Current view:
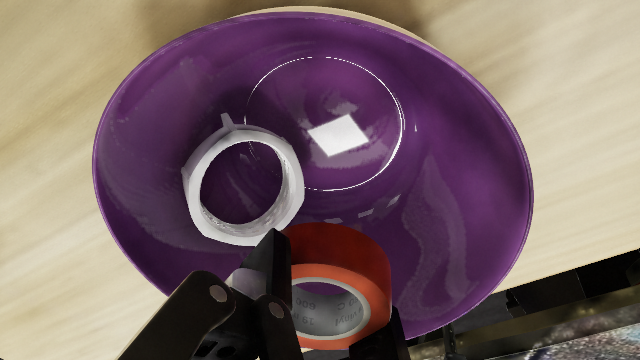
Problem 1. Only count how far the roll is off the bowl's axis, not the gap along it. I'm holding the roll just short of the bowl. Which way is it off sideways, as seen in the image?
Right.

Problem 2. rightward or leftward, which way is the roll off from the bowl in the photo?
rightward

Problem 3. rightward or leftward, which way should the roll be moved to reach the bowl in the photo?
leftward

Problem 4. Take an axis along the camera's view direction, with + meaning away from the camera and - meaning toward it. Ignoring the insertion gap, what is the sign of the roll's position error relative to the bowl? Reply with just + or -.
+
